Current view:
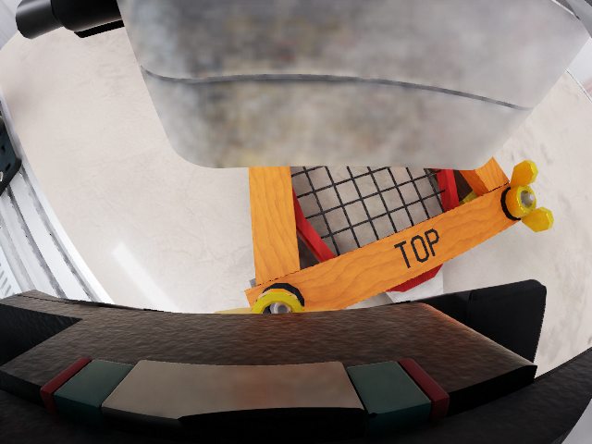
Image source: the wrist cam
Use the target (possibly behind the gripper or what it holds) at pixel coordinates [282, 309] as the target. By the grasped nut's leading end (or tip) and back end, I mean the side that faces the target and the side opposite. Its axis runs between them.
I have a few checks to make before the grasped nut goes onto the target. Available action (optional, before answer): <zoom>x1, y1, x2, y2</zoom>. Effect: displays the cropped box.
<zoom>230, 260, 330, 360</zoom>
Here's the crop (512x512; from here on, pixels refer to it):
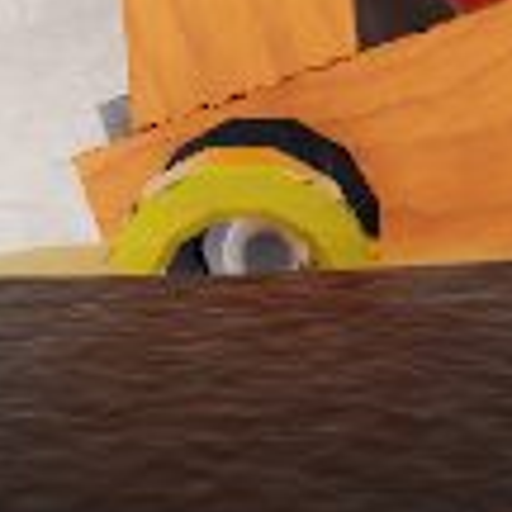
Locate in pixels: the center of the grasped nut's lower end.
(241,272)
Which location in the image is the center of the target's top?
(265,256)
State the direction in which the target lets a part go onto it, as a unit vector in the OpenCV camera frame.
[-0.06, 0.20, 0.98]
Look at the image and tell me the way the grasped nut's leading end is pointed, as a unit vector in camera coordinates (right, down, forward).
[-0.07, 0.13, 0.99]
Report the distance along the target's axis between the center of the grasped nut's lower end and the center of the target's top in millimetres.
Can't tell exactly from nearly end-on: roughly 5 to 20 mm. A look from the side would settle it.
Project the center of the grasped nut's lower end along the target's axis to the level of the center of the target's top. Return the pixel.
(242,260)
